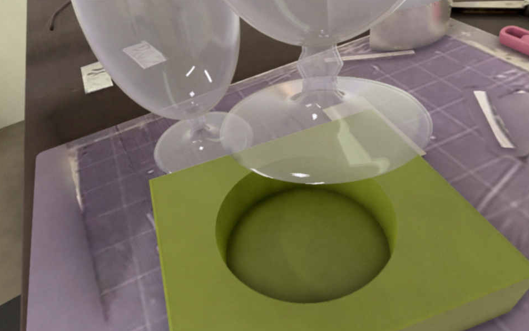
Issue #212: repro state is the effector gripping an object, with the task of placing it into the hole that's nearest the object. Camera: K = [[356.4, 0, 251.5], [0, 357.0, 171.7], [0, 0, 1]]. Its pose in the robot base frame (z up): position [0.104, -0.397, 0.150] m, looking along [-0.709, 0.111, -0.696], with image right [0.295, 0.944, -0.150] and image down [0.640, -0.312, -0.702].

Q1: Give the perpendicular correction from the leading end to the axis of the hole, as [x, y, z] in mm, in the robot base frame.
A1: [2.3, -9.7, 0.0]
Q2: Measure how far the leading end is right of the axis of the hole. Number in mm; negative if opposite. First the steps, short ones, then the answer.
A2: Leading end at (320, 121), hole at (302, 217)
Gap along the axis ≈ 43.6 mm
Pushed straight in, it lands at (321, 205)
Its miss has a component of 20.2 px right
Scale that way ≈ 2.46 px/mm
Offset = 20.2 / 2.46 = 8.2 mm
=> 8.2
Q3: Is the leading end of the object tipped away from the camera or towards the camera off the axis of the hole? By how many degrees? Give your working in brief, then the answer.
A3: Leading end at (320, 121)
30 mm back along its center line: (319, 27)
If it were straight, that would be at (318, 32)
The difference has a component of 6.5 px away from the camera
At about 1.58 px/mm, that's 6.5 / 1.58 = 4.1 mm
Its rear end leans asin(4.1 / 30) = 8° that way, so its leading end points towards the camera
=> Towards, 8°
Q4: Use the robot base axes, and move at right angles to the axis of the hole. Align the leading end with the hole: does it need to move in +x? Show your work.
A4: Move right ≈ -8.2 mm, along [0.37, 0.93, 0.00]
Move away from the camera ≈ -5.7 mm, along [-0.93, 0.37, 0.00]
x: -8.2 × 0.37 + -5.7 × -0.93 = 2.3 mm
=> Yes
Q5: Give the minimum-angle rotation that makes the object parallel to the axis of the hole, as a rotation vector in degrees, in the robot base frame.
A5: [4, 7, 0]
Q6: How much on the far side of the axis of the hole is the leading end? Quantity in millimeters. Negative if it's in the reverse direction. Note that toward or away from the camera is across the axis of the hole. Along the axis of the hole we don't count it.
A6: 5.7
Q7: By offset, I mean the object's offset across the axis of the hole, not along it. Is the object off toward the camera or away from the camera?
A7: away from the camera
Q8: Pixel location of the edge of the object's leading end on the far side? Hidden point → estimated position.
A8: (315, 80)
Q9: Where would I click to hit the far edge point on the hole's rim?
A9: (300, 156)
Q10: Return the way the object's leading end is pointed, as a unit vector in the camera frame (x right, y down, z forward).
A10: [0.12, 0.79, 0.60]
